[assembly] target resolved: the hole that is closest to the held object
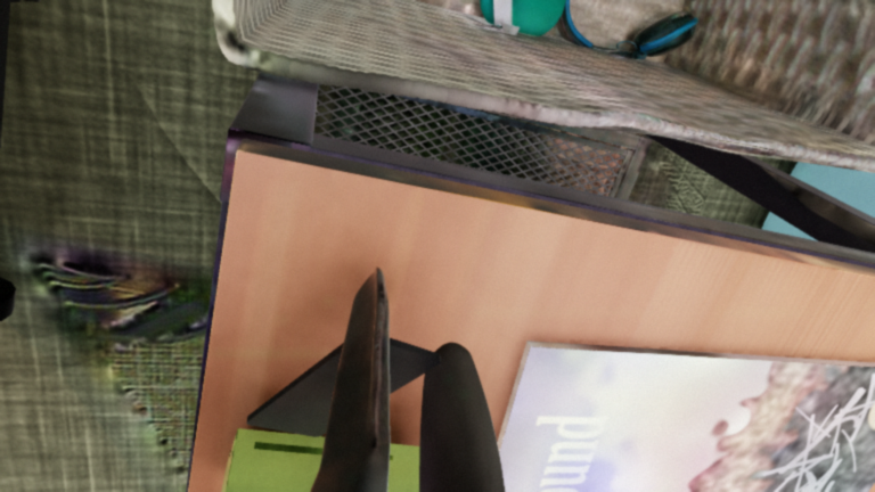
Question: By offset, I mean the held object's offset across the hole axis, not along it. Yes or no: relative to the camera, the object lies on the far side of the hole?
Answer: No
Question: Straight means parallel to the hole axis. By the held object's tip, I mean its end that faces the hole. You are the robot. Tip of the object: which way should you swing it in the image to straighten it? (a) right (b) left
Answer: a
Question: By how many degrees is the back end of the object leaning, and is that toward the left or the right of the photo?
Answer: 17°, toward the right.
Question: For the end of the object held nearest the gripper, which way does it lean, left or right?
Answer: right
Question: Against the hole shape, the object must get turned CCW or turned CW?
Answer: CW
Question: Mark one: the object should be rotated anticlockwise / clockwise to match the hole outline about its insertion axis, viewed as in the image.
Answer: clockwise
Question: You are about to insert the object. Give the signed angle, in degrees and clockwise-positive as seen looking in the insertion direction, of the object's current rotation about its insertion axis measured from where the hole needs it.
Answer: -2°
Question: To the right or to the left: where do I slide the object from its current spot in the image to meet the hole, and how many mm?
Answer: To the right, 5 mm
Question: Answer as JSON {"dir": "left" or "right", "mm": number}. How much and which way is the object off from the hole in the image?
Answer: {"dir": "left", "mm": 5}
